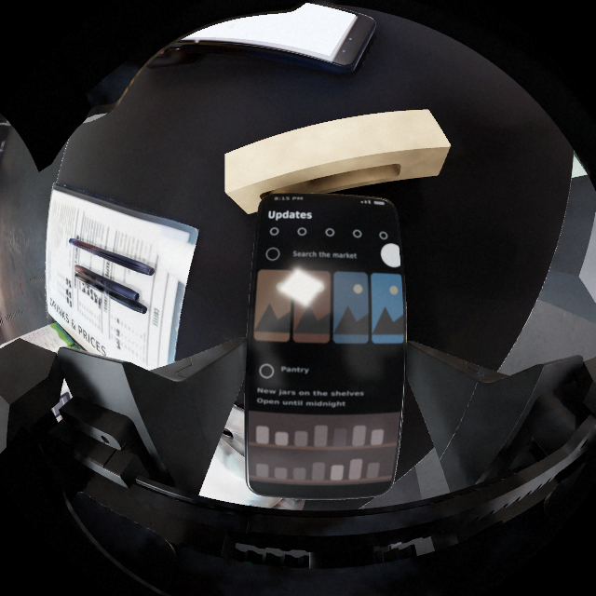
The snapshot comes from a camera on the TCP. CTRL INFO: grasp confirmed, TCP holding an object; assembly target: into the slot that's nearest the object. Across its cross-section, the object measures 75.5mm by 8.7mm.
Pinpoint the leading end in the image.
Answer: (328, 196)

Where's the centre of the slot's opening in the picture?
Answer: (330, 182)

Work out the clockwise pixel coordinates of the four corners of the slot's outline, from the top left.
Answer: (257, 194), (401, 162), (399, 176), (265, 205)

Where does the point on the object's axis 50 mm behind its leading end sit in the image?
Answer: (329, 284)

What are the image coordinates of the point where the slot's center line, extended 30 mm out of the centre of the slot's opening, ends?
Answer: (342, 230)

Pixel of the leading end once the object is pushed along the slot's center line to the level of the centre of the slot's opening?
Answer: (326, 187)

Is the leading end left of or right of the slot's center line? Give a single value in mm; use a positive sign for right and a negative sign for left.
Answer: -3.0

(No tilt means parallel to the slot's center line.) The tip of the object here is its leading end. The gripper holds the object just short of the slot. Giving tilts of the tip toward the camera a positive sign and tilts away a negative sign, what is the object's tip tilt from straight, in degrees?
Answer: -4°

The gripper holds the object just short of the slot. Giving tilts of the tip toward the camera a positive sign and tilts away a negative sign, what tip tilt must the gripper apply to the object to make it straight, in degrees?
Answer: +4°

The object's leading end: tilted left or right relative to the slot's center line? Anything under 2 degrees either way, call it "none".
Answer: right

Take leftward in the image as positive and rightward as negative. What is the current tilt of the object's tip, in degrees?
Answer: -9°

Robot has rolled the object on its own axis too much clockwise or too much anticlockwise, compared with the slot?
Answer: clockwise

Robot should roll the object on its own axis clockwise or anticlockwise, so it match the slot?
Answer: anticlockwise

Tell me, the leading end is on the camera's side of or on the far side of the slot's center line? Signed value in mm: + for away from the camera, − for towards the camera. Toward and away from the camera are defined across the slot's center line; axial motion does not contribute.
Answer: 4.3

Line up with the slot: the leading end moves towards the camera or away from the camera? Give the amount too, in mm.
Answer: towards, 4.3 mm

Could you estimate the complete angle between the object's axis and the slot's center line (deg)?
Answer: 10 degrees
